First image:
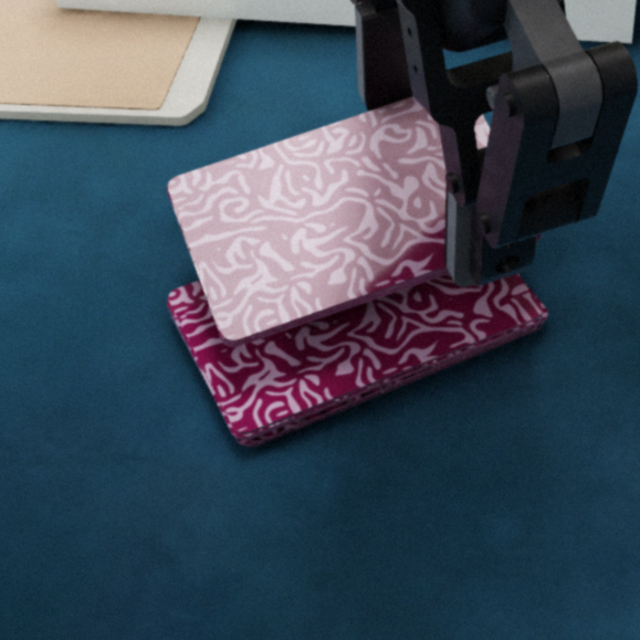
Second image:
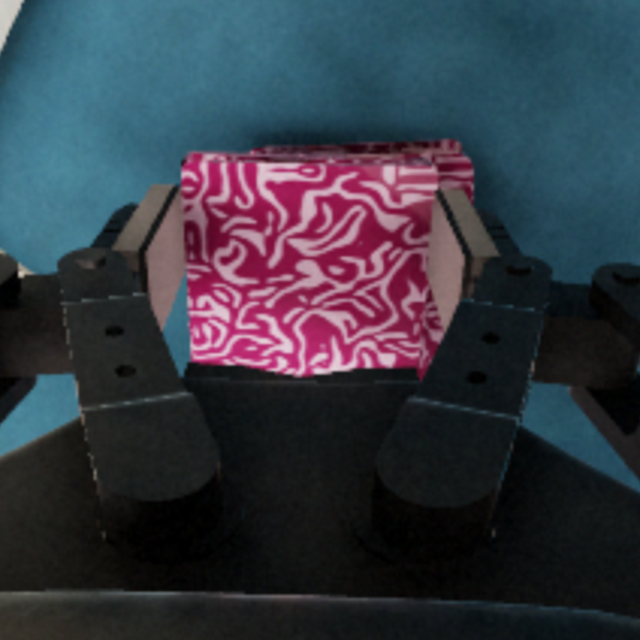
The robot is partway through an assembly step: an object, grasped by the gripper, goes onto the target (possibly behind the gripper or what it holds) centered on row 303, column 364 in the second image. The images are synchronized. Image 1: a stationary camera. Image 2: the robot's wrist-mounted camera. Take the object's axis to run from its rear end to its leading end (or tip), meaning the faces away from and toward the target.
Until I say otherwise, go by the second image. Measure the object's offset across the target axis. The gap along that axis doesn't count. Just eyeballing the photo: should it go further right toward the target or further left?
It should go further right.
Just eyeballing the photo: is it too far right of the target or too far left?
It's too far left.
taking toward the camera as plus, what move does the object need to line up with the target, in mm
-4 mm
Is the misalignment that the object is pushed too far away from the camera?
No
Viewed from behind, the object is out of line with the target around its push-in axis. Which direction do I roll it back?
Counterclockwise
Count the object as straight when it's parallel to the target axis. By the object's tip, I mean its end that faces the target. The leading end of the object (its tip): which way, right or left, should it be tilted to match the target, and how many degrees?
Right, 10°
